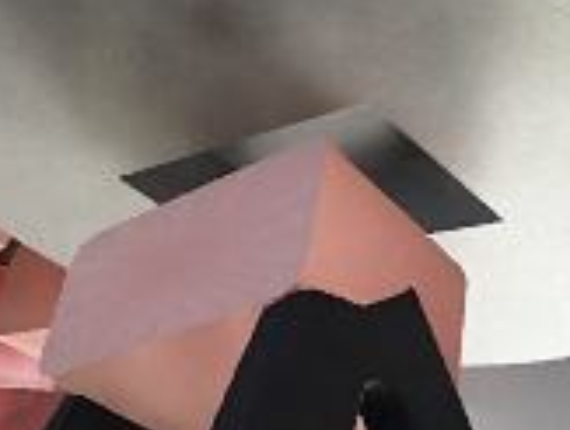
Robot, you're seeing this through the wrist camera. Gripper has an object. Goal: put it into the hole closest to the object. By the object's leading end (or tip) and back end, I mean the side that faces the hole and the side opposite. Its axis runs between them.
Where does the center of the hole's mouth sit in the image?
(302,196)
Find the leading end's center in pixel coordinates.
(266,248)
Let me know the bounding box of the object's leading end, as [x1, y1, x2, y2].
[76, 131, 465, 338]
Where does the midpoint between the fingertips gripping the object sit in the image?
(249,310)
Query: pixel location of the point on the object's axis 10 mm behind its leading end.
(250,322)
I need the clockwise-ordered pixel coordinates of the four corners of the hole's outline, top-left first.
(111,174), (369,102), (505,221), (253,267)
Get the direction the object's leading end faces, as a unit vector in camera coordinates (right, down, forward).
[0.13, -0.81, 0.58]
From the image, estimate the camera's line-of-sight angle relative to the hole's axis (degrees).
63
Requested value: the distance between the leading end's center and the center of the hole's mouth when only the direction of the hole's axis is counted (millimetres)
7.5
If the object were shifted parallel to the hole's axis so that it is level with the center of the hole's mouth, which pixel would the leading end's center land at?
(280,191)
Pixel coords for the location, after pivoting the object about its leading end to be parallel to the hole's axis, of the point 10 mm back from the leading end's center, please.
(246,328)
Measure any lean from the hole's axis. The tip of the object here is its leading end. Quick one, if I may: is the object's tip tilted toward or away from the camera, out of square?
Away
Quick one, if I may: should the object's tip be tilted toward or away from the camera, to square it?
Toward
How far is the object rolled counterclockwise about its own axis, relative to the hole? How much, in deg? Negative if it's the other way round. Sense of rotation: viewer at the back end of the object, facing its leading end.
0
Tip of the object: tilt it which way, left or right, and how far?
2° to the right
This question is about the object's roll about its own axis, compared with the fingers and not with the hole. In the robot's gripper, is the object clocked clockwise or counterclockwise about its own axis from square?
clockwise
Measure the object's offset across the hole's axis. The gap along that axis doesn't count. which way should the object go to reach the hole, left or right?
right
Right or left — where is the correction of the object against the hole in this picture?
Right
